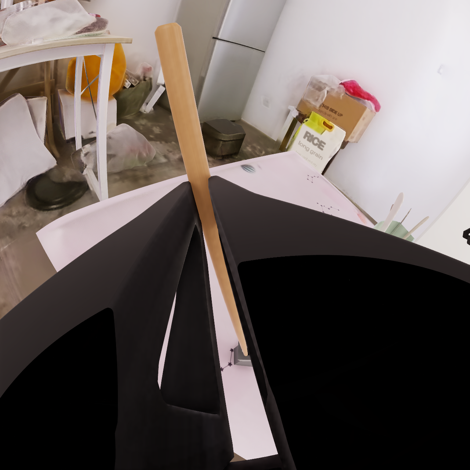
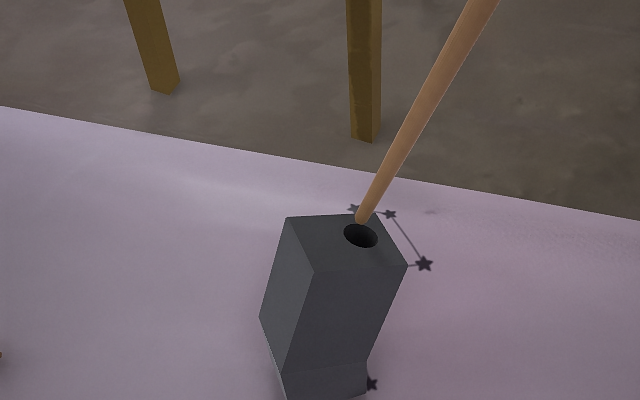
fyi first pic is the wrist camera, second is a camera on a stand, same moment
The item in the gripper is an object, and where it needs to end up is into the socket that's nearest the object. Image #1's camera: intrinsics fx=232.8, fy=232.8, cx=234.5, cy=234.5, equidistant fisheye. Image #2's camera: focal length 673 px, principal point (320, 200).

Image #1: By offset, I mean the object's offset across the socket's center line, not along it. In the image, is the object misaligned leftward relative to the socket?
Yes
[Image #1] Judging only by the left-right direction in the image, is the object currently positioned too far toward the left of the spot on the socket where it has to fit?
Yes
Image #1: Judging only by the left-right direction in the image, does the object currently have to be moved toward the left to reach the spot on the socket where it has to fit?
No
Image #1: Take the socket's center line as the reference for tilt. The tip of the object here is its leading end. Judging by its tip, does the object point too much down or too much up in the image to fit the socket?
down
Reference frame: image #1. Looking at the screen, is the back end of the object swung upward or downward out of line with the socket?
upward
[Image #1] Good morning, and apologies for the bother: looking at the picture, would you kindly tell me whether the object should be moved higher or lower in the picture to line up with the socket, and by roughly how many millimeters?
Higher, by 4.2 mm
